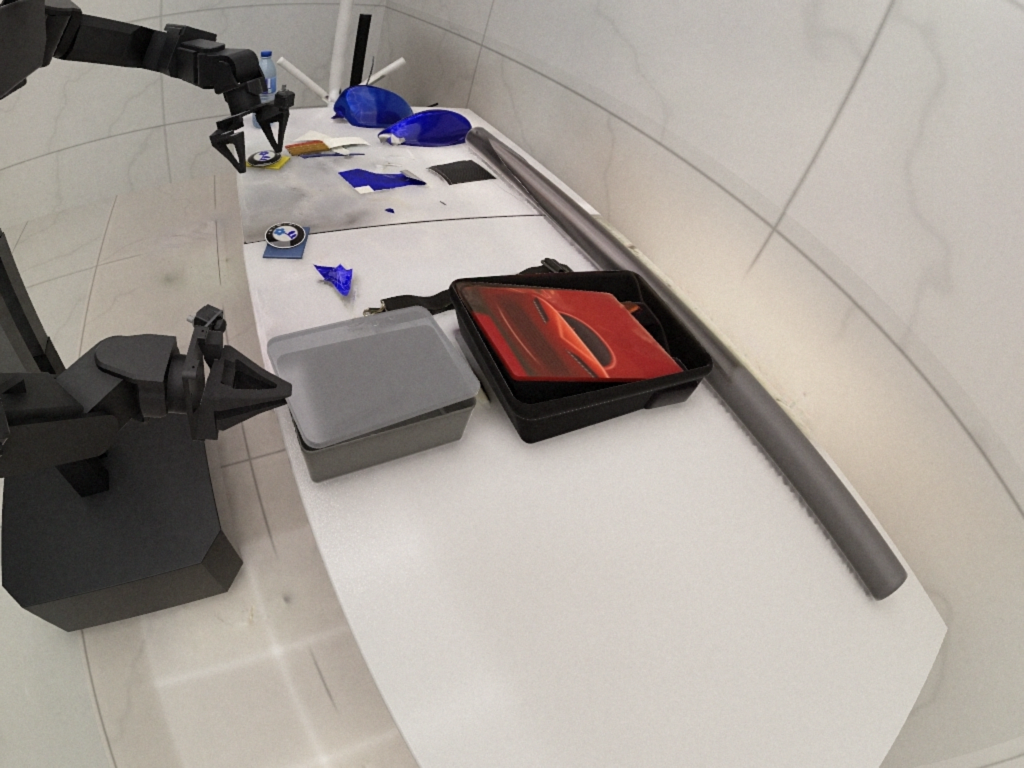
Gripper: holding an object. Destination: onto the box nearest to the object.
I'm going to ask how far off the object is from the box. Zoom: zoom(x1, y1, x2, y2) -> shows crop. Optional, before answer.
zoom(170, 170, 570, 570)
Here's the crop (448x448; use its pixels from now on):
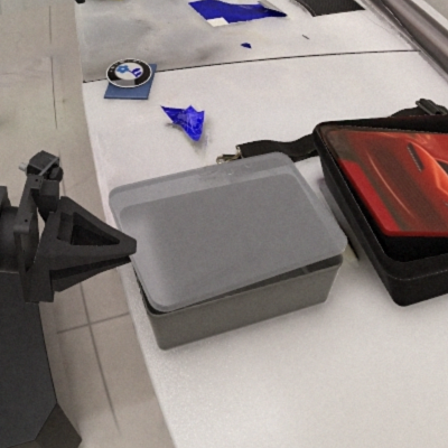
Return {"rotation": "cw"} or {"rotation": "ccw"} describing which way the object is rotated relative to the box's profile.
{"rotation": "ccw"}
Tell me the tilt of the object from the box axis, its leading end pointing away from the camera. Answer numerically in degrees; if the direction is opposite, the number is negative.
1
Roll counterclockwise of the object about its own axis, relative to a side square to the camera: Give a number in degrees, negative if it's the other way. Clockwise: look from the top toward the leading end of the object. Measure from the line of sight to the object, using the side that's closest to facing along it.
34
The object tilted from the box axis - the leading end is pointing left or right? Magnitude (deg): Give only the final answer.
6 deg left
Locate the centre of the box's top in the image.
(228, 235)
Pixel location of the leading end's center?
(227, 222)
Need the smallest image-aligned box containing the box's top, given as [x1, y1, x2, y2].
[117, 171, 347, 319]
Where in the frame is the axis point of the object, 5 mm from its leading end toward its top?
(228, 219)
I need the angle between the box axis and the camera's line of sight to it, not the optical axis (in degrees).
41
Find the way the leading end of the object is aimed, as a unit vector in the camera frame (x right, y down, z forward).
[-0.34, 0.63, 0.70]
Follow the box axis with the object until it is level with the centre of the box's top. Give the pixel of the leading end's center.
(226, 236)
